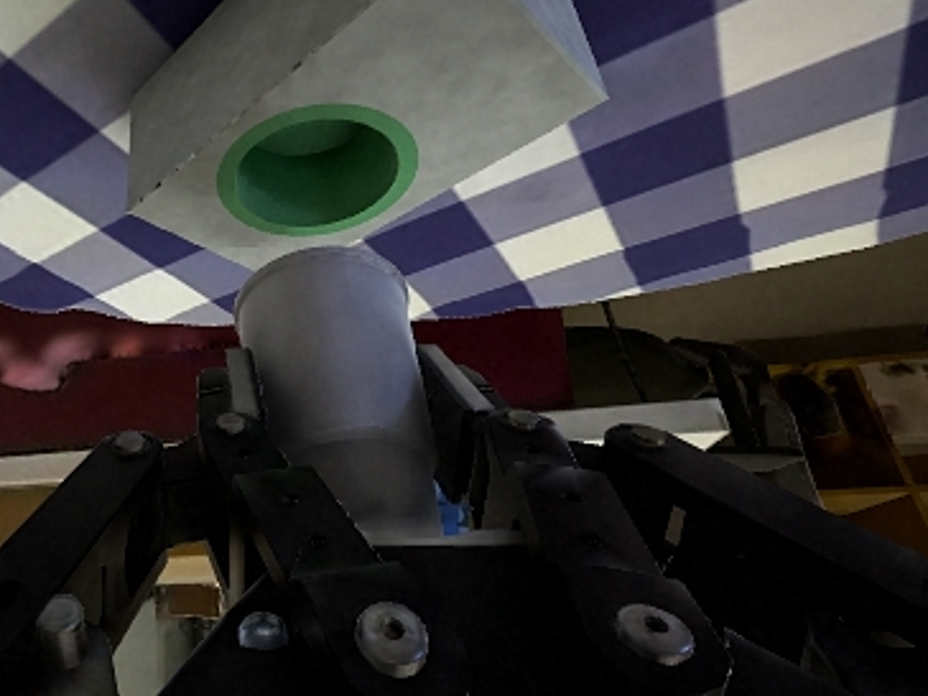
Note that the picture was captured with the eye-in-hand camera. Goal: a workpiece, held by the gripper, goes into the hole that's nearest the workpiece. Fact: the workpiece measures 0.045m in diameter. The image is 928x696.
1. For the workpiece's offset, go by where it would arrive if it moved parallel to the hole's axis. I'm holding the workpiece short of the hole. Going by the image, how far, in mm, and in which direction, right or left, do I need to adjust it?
3 mm, right
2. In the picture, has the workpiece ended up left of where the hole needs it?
Yes
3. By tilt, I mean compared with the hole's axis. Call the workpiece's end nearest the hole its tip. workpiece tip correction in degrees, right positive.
3
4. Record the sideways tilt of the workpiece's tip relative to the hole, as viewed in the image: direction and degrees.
Left, 3°
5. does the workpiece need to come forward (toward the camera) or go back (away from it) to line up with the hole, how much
forward, 4 mm
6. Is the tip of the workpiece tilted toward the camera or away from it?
away
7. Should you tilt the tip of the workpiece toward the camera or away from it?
toward
